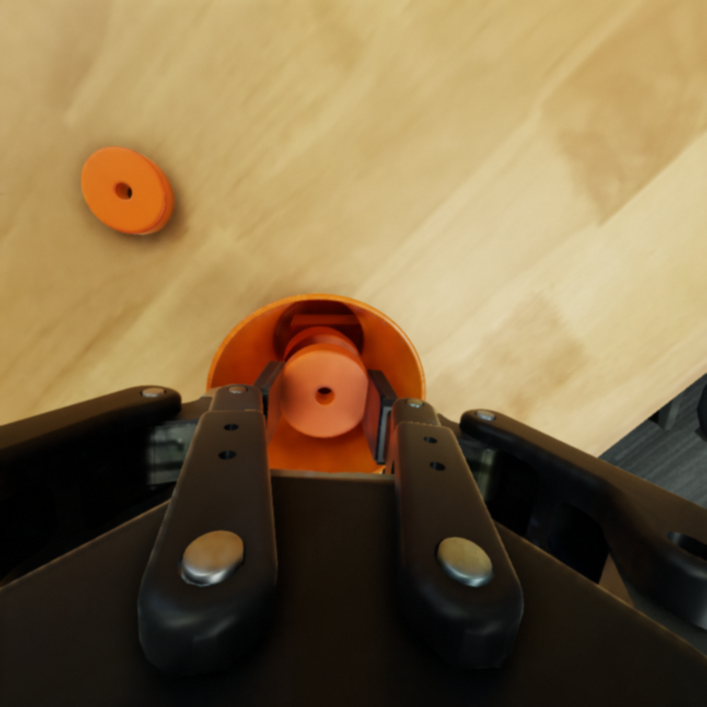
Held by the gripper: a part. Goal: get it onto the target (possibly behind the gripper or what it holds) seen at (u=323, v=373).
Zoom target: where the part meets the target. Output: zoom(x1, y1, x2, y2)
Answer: zoom(230, 290, 380, 440)
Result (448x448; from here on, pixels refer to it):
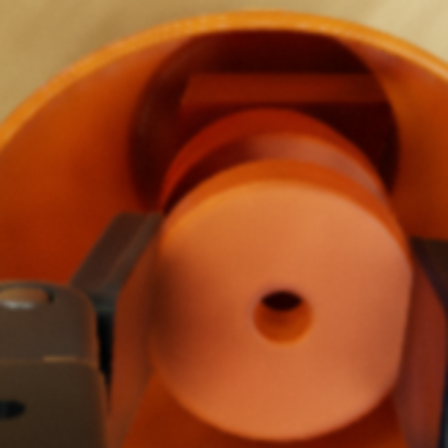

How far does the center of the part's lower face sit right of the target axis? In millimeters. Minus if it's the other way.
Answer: 0

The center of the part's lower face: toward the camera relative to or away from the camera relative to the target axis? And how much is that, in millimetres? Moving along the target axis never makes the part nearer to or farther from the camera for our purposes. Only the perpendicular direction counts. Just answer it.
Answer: 0 mm

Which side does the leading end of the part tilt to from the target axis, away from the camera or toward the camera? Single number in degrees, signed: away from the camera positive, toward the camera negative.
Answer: 1
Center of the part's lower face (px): (282, 286)
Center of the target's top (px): (278, 250)
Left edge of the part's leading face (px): (146, 294)
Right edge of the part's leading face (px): (414, 279)
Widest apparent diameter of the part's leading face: 265 px
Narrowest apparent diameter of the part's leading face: 245 px
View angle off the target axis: 22°
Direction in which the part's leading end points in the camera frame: [-0.09, -0.30, 0.95]
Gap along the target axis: 13 mm
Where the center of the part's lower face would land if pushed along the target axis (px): (280, 251)
